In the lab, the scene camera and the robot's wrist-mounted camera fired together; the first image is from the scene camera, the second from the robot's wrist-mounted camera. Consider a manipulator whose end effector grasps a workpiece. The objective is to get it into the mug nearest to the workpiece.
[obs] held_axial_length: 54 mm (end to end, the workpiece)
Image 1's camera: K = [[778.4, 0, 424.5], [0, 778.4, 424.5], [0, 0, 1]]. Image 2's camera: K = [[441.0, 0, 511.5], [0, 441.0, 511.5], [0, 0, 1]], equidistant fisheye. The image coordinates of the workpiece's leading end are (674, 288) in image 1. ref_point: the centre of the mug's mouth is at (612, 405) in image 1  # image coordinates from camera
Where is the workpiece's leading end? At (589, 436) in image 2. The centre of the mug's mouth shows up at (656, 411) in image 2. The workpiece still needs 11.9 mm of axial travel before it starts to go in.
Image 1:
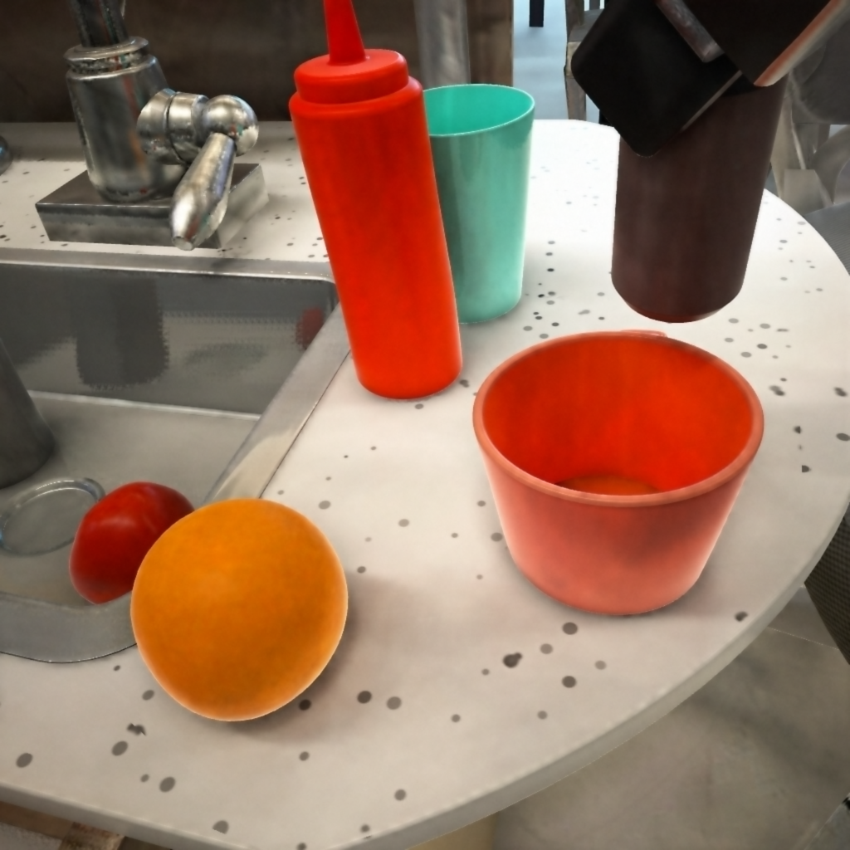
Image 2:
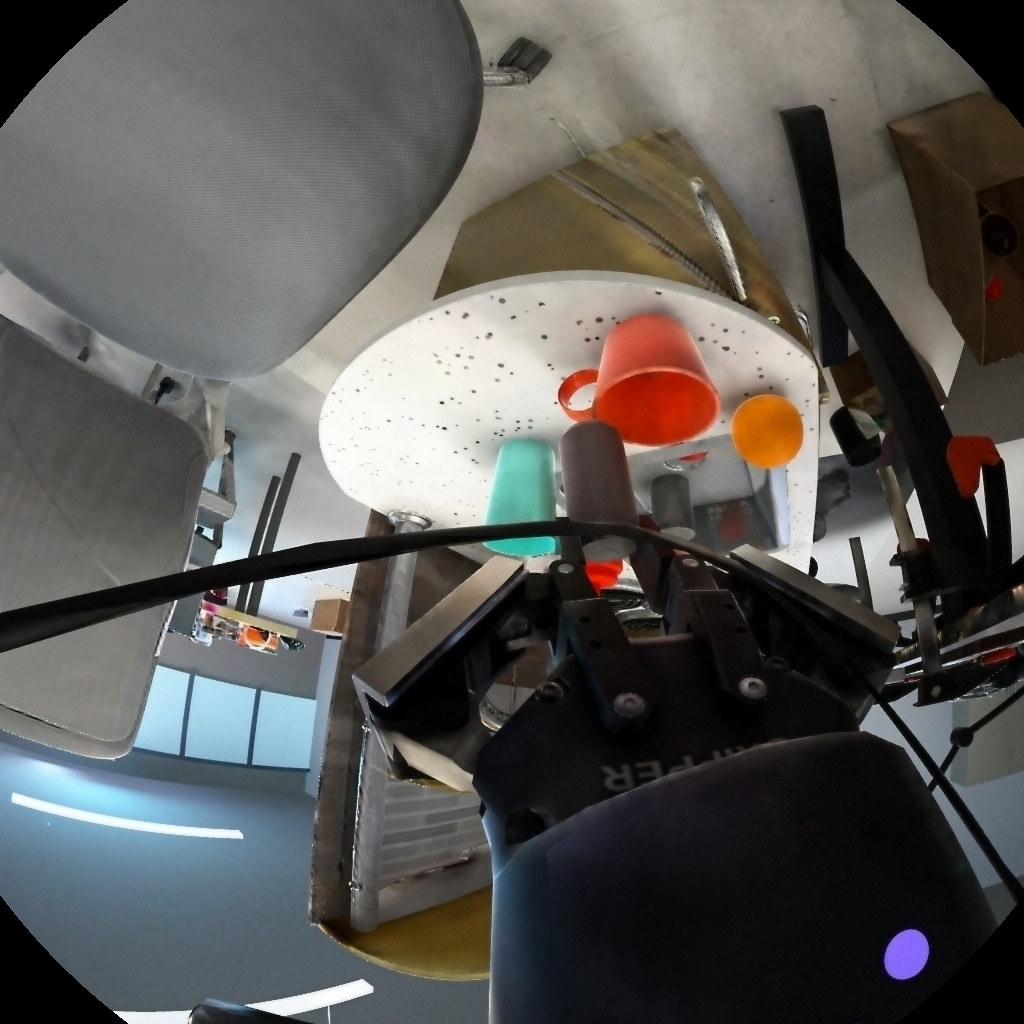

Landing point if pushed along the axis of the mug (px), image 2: (589, 415)

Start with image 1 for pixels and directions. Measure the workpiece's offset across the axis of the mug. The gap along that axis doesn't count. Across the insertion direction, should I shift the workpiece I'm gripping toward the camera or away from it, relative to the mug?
I should shift it toward the camera.

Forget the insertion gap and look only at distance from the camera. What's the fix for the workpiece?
Move it toward the camera.
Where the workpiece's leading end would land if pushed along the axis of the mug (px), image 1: (668, 334)
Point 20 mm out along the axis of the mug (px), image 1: (618, 323)
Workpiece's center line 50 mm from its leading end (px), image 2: (606, 540)
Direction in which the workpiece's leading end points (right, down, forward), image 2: [-0.03, -0.87, 0.50]
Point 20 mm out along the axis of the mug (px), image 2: (660, 449)
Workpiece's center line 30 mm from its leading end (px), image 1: (691, 164)

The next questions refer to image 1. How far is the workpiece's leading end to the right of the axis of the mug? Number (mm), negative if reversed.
10.3

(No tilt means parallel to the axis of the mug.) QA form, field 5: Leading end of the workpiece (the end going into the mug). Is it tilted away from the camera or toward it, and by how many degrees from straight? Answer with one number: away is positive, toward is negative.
9°

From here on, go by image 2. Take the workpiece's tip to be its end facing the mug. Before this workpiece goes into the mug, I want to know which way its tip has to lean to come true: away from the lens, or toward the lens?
Toward the lens

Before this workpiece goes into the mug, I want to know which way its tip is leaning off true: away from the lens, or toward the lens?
Away from the lens
